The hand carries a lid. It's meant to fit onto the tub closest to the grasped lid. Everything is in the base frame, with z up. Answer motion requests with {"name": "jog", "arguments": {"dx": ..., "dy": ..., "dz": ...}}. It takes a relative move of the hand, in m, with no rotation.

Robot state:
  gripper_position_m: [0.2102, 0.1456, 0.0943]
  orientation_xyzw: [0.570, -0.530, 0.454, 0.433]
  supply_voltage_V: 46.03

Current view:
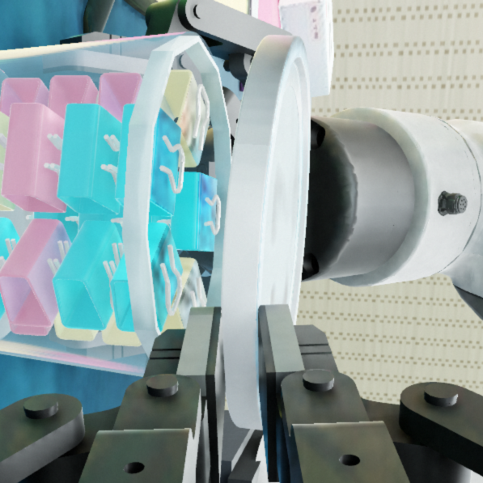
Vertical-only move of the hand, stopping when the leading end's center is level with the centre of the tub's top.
{"name": "jog", "arguments": {"dx": 0.0000, "dy": 0.0000, "dz": -0.0193}}
